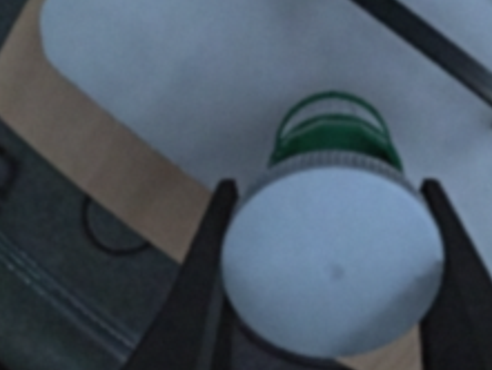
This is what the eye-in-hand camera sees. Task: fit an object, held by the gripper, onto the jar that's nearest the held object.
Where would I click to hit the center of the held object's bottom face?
[331, 250]

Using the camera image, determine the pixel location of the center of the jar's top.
[336, 193]

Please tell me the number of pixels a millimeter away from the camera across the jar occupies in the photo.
3.9

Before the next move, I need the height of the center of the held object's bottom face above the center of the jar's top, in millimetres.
28 mm

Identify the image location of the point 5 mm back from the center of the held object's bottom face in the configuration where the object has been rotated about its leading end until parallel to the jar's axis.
[331, 260]

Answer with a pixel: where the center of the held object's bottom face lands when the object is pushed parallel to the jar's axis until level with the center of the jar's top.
[330, 203]

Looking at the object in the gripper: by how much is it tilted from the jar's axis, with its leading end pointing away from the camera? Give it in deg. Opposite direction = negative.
-3

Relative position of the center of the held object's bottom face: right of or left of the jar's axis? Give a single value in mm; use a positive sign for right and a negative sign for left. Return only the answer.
-2

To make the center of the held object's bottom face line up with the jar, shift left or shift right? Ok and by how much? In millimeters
Right, 2 mm

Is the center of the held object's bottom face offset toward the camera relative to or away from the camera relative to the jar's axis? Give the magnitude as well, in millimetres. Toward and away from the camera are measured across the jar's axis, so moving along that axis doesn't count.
Away, 3 mm

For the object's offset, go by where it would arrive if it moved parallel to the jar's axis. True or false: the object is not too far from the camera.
False

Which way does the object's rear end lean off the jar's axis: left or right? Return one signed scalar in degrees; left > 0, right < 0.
-1
